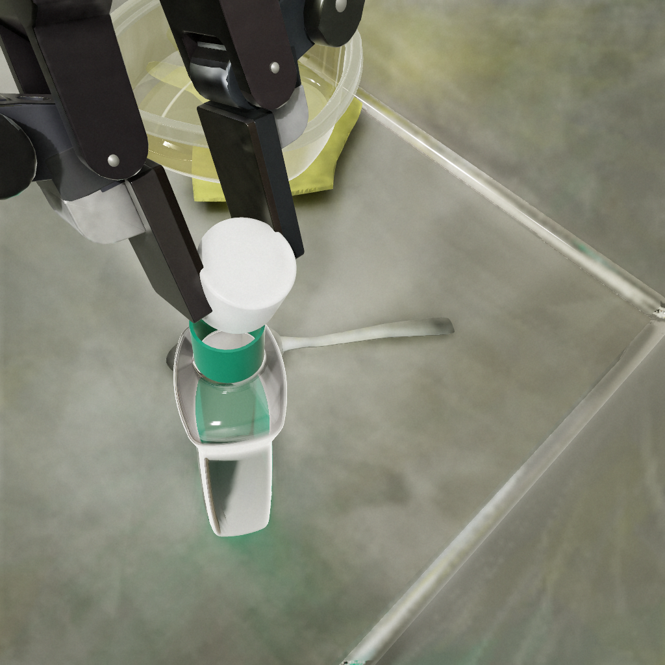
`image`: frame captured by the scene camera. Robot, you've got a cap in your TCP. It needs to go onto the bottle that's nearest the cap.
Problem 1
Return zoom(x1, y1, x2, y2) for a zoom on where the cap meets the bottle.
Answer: zoom(120, 210, 300, 390)
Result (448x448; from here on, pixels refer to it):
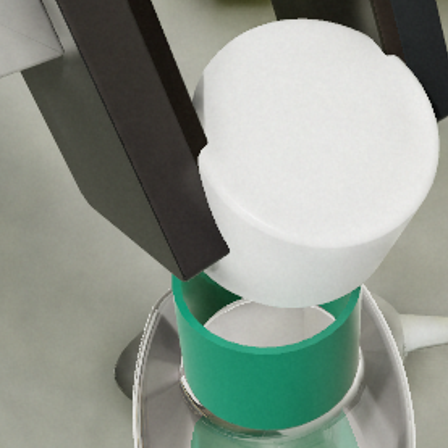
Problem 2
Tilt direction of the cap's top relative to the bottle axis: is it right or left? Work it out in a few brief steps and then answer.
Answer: Leading end at (285, 201)
10 mm back along its center line: (303, 162)
If it were straight, that would be at (283, 135)
The difference has a component of 18.8 px right
At about 10.43 px/mm, that's 18.8 / 10.43 = 1.8 mm
Its top leans asin(1.8 / 10) = 10° that way, so its leading end points left
Answer: right
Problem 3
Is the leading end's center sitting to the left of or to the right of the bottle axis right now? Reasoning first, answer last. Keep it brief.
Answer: Leading end at (285, 201), bottle at (267, 276)
Gap along the axis ≈ 9.5 mm
Pushed straight on, it lands at (287, 257)
Its miss has a component of 20.3 px right
Scale that way ≈ 9.36 px/mm
Offset = 20.3 / 9.36 = 2.2 mm
Answer: right
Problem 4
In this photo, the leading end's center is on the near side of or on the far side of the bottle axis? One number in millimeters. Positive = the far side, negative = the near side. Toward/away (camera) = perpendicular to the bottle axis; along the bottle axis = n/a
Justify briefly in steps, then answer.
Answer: Leading end at (285, 201), bottle at (267, 276)
Gap along the axis ≈ 9.5 mm
Pushed straight on, it lands at (287, 257)
Its miss has a component of 18.7 px to the far side
Scale that way ≈ 7.29 px/mm
Offset = 18.7 / 7.29 = 2.6 mm
Answer: 2.6
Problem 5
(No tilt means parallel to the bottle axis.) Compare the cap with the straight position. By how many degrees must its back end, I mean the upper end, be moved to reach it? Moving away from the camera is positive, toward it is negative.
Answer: +18°
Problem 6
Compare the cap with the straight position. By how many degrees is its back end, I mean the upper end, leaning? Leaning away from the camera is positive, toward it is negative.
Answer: -18°
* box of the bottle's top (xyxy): [171, 204, 361, 354]
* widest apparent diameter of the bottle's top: 191 px
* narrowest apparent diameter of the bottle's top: 148 px
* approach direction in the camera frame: [-0.13, 0.58, 0.80]
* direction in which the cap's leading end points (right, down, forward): [-0.34, 0.31, 0.89]
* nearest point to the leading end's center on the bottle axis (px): (264, 221)
